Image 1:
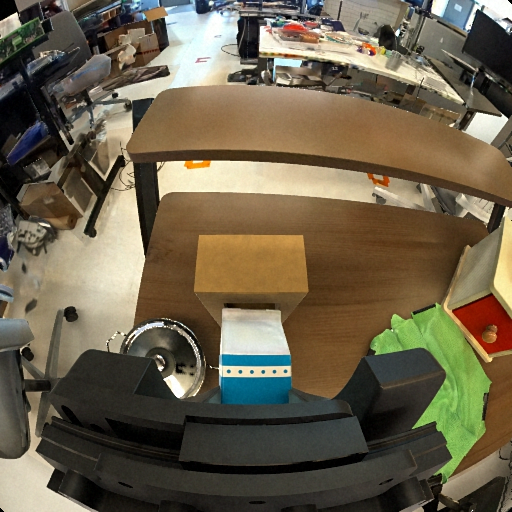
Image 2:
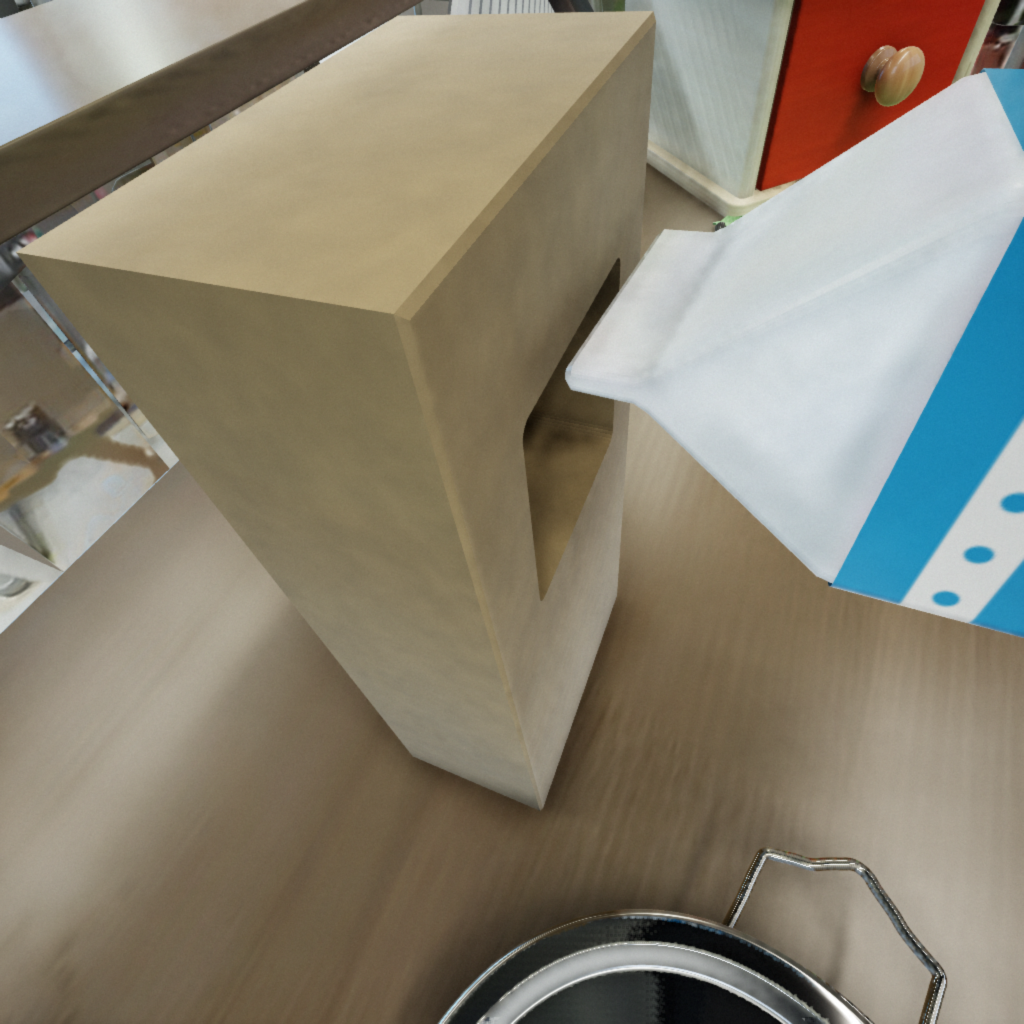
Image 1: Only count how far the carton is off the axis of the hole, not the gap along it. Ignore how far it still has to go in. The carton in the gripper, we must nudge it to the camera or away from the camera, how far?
Away from the camera, 25 mm.
